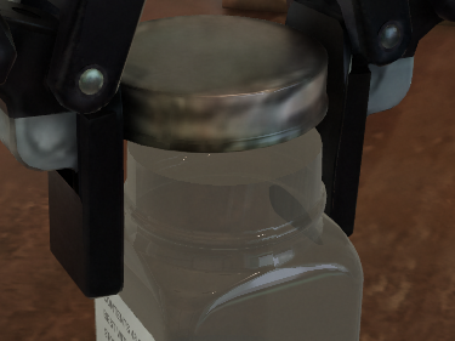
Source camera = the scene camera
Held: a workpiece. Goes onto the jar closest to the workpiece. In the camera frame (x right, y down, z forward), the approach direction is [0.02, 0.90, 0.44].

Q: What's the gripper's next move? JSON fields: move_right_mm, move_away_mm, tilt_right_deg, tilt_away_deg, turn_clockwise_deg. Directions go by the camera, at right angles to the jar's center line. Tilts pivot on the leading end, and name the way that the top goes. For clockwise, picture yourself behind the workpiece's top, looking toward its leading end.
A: {"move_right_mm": 3.2, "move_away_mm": -5.1, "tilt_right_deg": 0, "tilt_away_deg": 0, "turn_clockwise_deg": 0}

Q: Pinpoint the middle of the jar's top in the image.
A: (224, 139)

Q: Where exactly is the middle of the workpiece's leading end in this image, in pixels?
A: (207, 103)

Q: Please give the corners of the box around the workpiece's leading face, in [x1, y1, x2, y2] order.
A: [88, 61, 327, 154]

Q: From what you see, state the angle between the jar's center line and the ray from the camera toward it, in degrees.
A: 65°

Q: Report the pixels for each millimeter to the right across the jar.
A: 5.4

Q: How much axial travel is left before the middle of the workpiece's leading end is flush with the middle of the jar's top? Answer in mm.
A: 5.0 mm

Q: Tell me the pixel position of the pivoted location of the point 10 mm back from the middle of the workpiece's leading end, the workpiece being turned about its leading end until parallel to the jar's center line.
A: (207, 53)

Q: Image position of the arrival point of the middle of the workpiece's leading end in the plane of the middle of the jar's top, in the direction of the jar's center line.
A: (207, 127)
